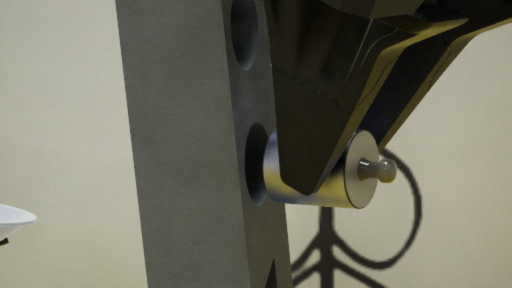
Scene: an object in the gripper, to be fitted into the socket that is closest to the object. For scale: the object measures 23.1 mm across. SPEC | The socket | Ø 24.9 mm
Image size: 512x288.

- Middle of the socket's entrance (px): [258, 163]
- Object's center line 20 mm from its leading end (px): [341, 168]
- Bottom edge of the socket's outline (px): [259, 205]
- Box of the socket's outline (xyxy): [244, 122, 271, 205]
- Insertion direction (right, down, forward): [-0.95, 0.02, 0.32]
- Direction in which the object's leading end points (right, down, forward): [-0.87, -0.05, 0.49]
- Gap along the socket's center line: 8 mm
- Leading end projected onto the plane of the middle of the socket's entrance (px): [256, 164]

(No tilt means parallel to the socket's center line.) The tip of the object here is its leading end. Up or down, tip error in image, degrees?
Up 4°

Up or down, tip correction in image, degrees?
Down 4°

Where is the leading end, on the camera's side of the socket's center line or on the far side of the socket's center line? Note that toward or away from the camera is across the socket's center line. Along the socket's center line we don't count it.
Camera's side

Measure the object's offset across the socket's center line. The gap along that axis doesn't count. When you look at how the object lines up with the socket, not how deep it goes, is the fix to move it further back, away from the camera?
Yes

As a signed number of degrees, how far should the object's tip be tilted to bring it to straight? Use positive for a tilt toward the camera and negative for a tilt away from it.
+11°

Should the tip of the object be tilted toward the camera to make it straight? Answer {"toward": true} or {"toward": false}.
{"toward": true}
